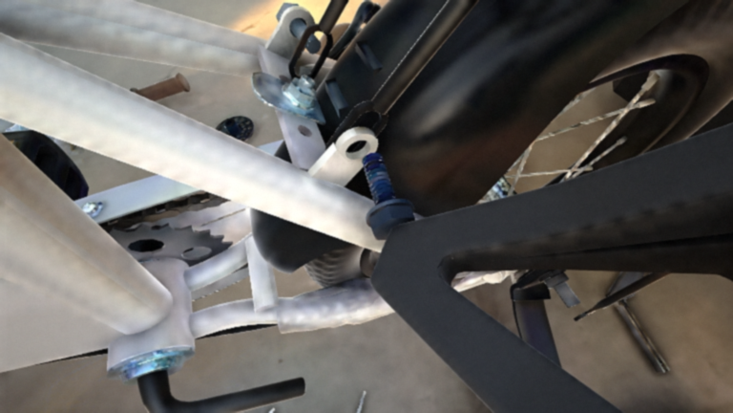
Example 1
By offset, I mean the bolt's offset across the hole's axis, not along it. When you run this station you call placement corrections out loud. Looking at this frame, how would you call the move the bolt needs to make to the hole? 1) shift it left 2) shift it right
1
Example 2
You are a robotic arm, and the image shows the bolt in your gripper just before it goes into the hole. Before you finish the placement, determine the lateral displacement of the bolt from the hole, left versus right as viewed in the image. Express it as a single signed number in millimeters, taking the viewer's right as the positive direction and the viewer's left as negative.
+2.2 mm
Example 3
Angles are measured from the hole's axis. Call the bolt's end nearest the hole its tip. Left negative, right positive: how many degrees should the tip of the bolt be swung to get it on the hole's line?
-8°
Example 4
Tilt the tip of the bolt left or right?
Left
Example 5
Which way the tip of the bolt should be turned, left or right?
It should be turned to the left.
